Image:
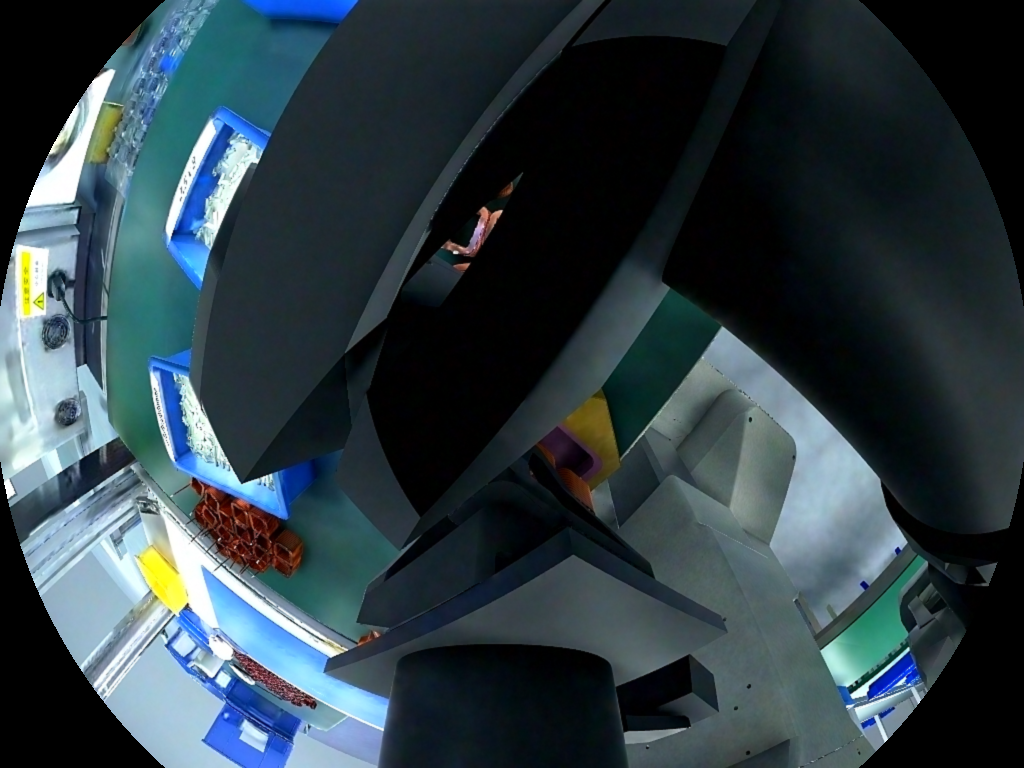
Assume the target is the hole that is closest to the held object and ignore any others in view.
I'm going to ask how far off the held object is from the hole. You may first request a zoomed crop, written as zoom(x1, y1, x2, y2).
zoom(460, 420, 630, 590)
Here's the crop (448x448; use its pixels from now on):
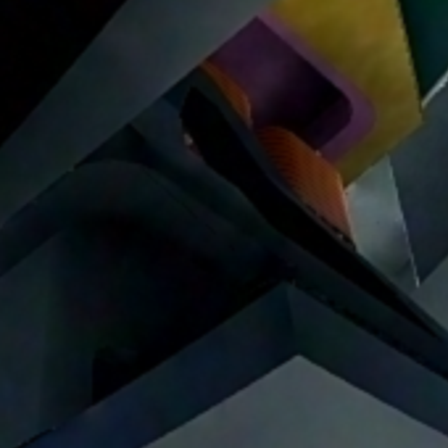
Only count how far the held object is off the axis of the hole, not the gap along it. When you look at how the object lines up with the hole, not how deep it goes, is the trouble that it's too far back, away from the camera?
No
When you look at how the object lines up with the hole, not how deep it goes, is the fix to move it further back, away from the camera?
Yes
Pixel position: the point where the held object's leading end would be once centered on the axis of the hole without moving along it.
(235, 164)
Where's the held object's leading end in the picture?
(211, 154)
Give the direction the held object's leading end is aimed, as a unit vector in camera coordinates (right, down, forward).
[0.03, -0.37, 0.93]
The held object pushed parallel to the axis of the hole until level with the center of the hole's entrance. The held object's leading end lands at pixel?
(215, 75)
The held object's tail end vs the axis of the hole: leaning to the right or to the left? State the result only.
Right
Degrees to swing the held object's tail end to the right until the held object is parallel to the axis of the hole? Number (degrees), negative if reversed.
-3.5
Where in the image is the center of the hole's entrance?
(236, 84)
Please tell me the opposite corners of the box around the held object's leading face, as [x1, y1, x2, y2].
[60, 26, 353, 261]
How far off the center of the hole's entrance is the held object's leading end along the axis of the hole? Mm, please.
32.7 mm
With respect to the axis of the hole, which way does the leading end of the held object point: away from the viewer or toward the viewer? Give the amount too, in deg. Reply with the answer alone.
Toward, 2.9°
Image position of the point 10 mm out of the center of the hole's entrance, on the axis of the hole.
(236, 106)
